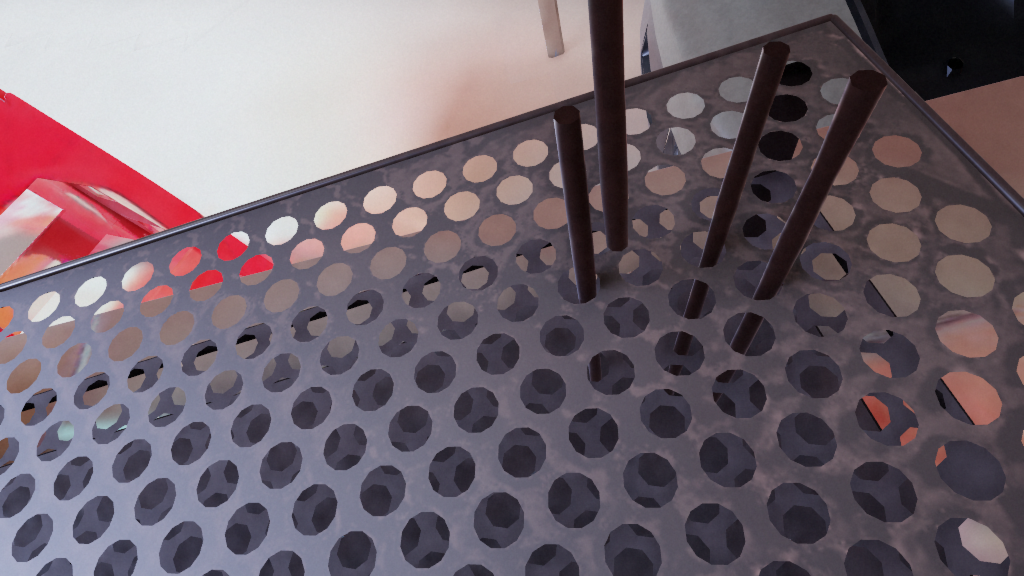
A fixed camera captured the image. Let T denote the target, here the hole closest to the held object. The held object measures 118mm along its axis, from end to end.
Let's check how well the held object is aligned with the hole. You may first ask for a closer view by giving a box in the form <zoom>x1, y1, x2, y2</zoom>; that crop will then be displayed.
<zoom>460, 100, 760, 400</zoom>
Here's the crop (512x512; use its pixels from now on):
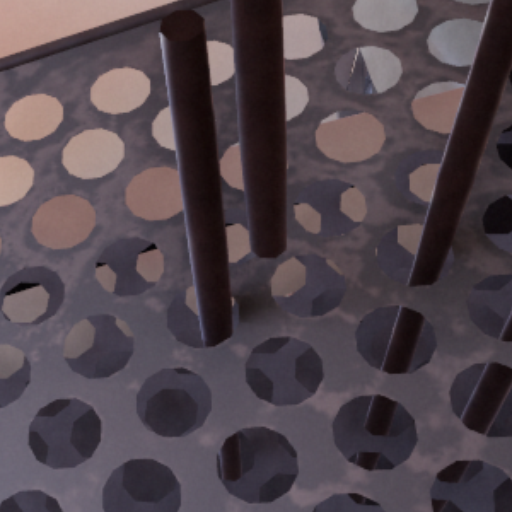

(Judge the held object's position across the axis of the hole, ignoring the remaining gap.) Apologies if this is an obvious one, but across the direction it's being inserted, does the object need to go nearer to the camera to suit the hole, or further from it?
nearer

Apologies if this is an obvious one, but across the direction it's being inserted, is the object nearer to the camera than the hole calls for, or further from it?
further

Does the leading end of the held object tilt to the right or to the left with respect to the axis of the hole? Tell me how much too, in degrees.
0.4 degrees left

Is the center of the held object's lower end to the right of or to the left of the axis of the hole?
Left

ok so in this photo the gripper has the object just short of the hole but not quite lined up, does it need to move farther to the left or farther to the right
farther to the right

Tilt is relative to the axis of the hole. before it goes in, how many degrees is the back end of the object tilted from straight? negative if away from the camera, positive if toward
+1.8°

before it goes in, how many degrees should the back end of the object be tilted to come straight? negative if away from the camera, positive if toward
-1.8°

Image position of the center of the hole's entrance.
(283, 370)

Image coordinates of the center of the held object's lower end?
(268, 243)

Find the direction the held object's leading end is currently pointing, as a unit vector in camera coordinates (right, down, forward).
[0.19, 0.47, 0.86]

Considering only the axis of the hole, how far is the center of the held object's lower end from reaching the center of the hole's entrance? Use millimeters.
19.1 mm

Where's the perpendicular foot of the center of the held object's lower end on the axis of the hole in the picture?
(280, 270)

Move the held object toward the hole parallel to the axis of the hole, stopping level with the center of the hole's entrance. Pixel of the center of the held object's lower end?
(273, 346)
